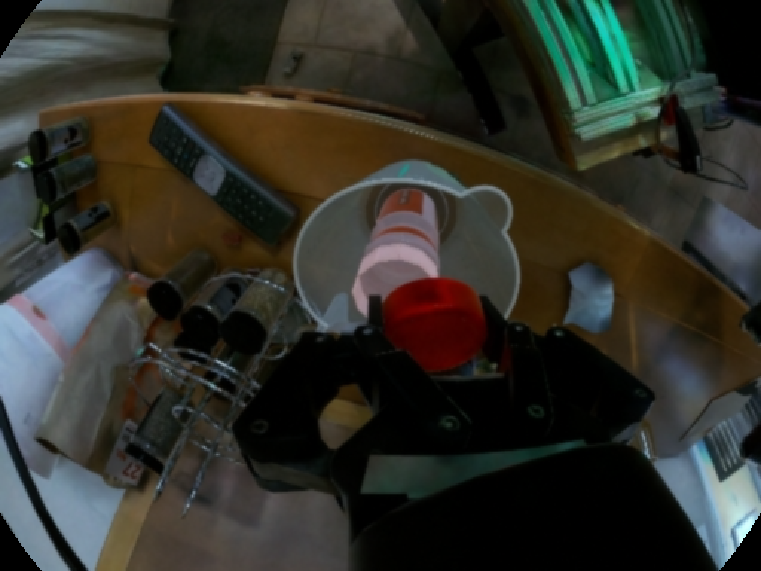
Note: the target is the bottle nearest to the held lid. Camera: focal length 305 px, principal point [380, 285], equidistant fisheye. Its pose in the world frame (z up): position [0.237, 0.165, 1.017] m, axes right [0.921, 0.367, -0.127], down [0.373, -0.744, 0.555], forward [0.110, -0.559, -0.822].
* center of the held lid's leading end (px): [430, 315]
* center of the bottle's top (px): [395, 296]
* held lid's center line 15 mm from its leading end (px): [433, 337]
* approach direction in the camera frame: [0.13, -0.56, 0.82]
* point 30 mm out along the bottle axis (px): [390, 334]
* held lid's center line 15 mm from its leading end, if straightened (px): [430, 334]
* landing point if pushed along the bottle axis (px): [430, 307]
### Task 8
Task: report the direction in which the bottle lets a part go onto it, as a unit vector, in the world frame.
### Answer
[0.00, 0.00, -1.00]
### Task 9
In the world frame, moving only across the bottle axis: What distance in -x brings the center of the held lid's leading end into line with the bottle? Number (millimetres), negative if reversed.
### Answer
20.1
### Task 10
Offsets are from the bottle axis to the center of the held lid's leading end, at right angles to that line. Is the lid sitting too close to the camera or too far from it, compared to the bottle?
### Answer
Too far
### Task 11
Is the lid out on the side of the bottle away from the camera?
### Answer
Yes
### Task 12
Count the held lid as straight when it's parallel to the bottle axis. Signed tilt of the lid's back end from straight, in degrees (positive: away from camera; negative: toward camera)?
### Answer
+9°
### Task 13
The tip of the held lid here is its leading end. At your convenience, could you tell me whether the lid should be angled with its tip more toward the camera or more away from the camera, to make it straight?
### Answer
Away
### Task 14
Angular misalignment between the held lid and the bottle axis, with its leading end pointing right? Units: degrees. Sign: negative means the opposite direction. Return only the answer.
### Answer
-6
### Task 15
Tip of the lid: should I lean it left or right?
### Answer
Right.
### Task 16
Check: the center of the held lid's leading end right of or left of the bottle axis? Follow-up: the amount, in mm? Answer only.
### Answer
right, 19.3 mm
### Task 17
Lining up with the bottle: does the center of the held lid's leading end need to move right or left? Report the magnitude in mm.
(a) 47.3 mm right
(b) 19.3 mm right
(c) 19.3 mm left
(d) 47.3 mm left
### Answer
c
